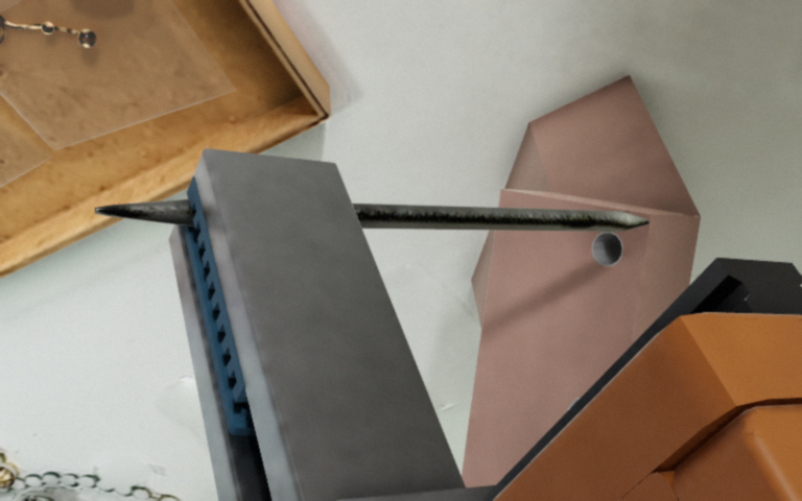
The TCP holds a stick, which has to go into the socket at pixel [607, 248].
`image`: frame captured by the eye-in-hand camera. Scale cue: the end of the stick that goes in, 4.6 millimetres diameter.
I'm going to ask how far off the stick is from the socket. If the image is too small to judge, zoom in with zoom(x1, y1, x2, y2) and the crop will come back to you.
zoom(490, 130, 750, 390)
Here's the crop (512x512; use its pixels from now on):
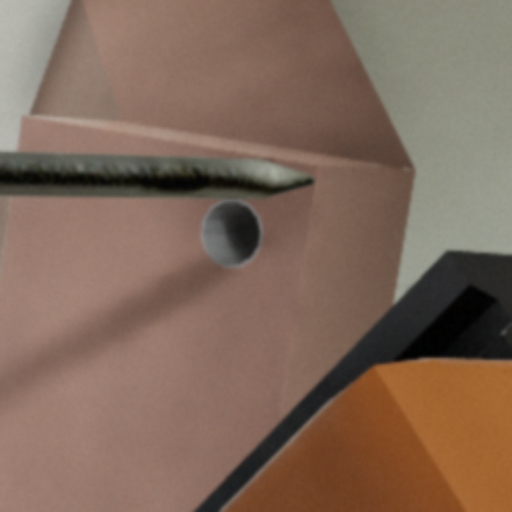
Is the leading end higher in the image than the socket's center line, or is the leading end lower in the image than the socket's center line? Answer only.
higher
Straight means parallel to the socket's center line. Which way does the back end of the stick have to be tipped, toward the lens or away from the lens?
Toward the lens
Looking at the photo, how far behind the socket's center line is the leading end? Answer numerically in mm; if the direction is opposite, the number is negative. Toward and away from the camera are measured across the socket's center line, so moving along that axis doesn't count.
-16
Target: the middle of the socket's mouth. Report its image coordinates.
(231, 233)
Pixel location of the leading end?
(311, 180)
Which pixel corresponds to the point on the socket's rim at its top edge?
(232, 200)
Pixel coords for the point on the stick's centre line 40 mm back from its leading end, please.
(43, 174)
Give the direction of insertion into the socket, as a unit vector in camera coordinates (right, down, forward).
[0.70, 0.00, 0.71]
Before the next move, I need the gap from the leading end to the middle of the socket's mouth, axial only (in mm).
9 mm
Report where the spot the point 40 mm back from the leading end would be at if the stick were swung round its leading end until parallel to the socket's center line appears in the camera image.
(105, 173)
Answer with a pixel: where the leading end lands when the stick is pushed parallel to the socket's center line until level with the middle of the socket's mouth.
(352, 181)
